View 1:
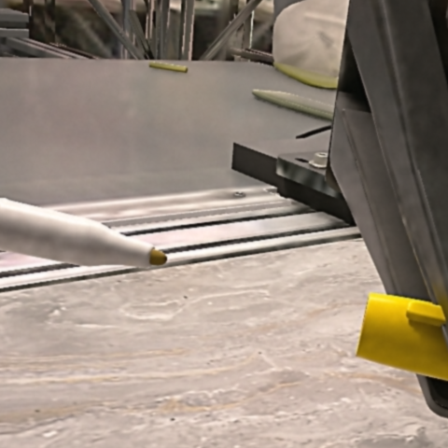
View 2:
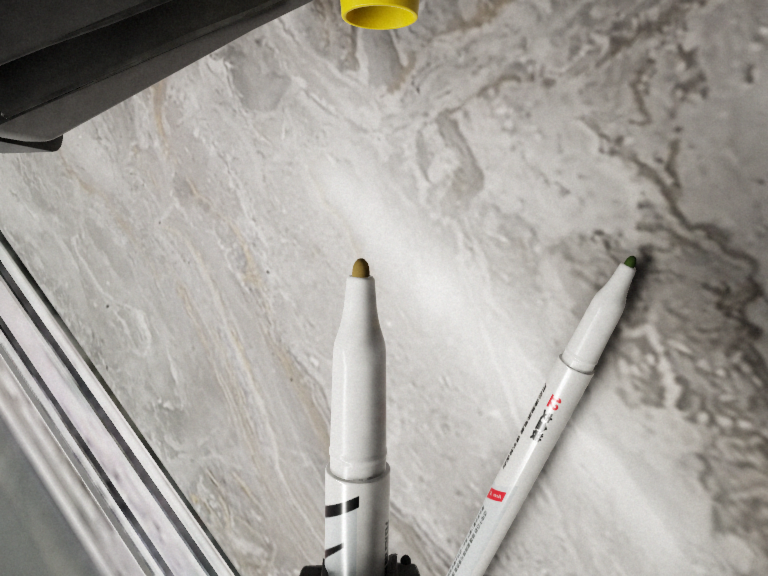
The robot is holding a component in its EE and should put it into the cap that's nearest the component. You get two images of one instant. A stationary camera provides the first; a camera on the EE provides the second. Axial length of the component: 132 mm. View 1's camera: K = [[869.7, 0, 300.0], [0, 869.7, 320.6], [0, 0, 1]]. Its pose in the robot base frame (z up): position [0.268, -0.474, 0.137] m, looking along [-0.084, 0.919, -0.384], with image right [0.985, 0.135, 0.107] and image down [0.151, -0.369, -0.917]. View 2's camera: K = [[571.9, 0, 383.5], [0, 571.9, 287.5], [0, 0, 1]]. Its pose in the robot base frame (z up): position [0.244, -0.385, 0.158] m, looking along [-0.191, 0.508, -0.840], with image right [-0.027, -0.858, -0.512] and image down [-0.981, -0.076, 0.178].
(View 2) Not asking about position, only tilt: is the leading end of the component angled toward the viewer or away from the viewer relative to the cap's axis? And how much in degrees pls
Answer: Toward, 1°

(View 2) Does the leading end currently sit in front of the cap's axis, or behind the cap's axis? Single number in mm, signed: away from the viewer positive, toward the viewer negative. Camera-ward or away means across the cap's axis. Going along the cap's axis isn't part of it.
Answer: -2.6
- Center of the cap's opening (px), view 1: [362, 324]
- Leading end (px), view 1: [167, 260]
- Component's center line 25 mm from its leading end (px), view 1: [24, 229]
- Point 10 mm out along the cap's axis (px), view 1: [303, 311]
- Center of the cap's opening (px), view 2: [379, 17]
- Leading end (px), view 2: [361, 257]
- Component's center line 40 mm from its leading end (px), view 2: [357, 513]
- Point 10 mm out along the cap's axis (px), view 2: [379, 90]
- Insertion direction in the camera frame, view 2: [0.01, -0.99, -0.13]
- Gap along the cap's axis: 34.0 mm
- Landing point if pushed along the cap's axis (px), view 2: [362, 11]
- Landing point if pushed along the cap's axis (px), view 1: [367, 303]

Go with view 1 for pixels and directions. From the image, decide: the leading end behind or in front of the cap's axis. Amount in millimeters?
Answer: In front, 0.6 mm
